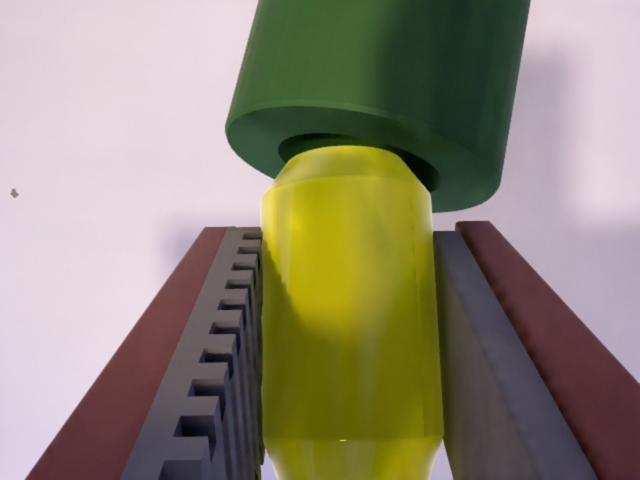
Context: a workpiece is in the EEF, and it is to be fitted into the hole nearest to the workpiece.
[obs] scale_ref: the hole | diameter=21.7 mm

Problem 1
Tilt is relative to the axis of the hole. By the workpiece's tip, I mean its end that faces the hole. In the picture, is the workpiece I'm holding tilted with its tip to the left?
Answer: Yes
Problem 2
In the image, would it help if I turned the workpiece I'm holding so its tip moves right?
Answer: Yes
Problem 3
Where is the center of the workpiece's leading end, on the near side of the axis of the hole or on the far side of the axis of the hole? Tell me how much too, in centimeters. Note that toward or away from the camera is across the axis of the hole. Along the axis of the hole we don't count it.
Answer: 1.17 cm to the near side
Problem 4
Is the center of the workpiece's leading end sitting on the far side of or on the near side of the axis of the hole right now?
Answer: Near side
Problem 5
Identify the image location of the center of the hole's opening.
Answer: [358, 168]
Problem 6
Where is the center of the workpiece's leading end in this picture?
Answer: [343, 165]
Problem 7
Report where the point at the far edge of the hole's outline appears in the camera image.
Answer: [352, 192]
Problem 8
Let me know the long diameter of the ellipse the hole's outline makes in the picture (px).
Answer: 167
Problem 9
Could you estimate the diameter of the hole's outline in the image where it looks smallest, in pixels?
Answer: 55
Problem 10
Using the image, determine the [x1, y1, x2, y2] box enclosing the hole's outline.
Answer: [278, 133, 441, 197]
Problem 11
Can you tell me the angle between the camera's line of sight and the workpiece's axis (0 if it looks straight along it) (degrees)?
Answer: 71
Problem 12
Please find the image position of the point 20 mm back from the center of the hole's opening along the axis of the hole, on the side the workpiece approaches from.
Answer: [326, 317]
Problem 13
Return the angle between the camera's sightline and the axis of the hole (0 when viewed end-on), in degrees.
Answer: 71
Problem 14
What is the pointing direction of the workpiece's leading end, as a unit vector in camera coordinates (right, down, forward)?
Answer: [-0.03, -0.97, 0.23]
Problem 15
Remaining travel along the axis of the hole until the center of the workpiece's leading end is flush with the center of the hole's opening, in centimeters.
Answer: 0.40 cm
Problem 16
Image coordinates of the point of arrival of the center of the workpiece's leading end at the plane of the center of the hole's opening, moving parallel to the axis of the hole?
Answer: [350, 132]
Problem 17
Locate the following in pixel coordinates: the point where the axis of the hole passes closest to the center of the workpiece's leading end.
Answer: [352, 197]
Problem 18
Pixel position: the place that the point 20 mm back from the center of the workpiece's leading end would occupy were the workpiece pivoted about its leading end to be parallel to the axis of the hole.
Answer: [304, 340]
